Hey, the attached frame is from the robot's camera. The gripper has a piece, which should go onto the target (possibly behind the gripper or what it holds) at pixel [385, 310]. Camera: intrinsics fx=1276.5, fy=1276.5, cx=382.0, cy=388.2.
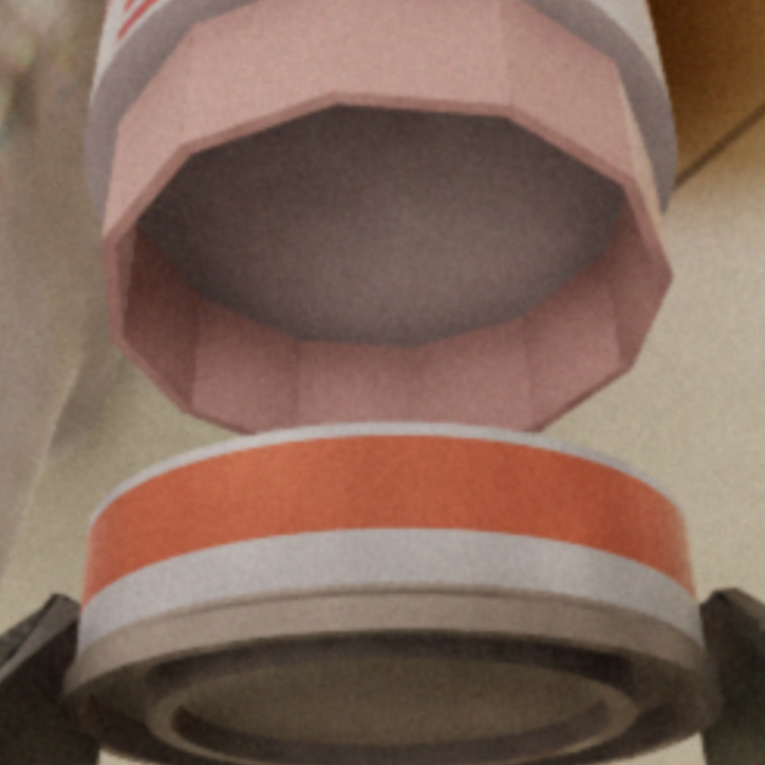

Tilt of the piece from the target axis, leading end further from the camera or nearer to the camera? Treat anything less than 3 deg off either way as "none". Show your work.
If it were straight, the piece would be seen about 61° from end-on
It's seen about 70° from end-on
Its tail end leans 70 - 61 = 9° further from the camera, so its leading end points nearer to the camera
So: Nearer
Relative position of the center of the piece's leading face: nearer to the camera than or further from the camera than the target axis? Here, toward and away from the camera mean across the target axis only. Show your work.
Leading end at (389, 551), target at (385, 310)
Gap along the axis ≈ 16.5 mm
Pushed straight on, it lands at (386, 433)
Its miss has a component of 123.1 px further from the camera
Scale that way ≈ 5.15 px/mm
Offset = 123.1 / 5.15 = 23.9 mm
So: Further
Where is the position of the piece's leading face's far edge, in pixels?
(391, 638)
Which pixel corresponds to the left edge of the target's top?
(102, 317)
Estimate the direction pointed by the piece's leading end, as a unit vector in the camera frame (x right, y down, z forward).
[-0.02, -0.88, 0.47]
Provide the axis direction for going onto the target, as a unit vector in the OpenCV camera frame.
[-0.02, -0.81, 0.59]
